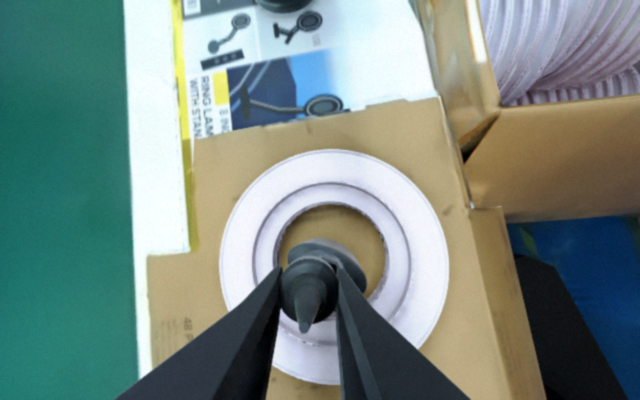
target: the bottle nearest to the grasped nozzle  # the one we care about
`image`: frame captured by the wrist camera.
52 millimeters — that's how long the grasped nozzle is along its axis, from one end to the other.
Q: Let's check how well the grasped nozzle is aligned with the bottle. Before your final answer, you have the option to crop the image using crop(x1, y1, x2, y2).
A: crop(230, 230, 380, 380)
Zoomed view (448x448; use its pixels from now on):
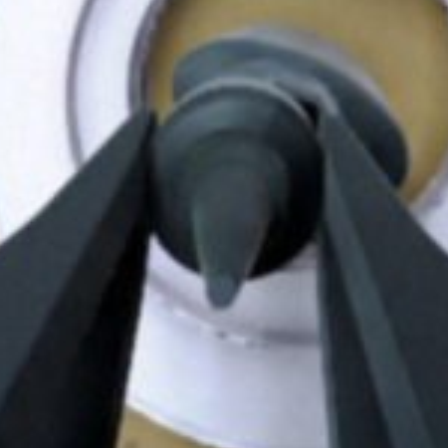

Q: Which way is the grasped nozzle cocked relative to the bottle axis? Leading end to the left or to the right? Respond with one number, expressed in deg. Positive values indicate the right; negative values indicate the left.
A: -5.8

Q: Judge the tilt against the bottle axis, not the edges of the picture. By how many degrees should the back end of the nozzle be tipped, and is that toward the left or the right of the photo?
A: 5.8°, toward the left.

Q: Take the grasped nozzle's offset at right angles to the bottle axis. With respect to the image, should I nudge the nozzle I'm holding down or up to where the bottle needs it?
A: up

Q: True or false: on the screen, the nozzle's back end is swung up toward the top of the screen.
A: True

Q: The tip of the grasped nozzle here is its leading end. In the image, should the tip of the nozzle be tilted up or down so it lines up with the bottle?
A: up

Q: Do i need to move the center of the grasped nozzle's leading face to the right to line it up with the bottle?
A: Yes
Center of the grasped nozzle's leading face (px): (237, 160)
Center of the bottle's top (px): (280, 147)
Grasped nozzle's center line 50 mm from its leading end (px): (223, 283)

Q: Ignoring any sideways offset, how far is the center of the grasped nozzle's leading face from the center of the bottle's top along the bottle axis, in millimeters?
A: Can't tell exactly when looking along the axis: probably 0 to 5 mm. A side view would settle it.
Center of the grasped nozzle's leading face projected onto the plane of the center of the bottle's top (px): (239, 155)
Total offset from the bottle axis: 7 mm
